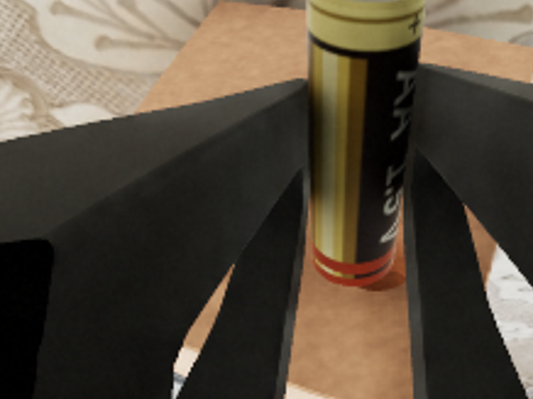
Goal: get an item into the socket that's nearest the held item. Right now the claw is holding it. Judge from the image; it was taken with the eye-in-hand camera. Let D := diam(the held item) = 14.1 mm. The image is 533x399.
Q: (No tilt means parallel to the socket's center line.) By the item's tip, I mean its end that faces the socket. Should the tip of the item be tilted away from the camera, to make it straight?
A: Yes
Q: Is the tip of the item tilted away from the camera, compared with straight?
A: No
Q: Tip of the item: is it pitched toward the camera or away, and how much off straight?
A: Toward, 11°
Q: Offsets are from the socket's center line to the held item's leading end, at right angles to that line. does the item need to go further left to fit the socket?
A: no
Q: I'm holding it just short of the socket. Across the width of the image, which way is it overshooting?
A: To the left.
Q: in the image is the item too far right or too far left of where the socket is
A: too far left
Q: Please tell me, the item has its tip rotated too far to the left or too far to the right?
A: Too far to the left.
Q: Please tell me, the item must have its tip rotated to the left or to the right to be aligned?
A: To the right.
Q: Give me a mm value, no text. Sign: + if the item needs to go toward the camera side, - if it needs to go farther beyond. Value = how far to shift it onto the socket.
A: -6
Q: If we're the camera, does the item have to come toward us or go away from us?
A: away from us
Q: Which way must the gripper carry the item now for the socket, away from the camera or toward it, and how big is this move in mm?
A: Away from the camera, 6 mm.
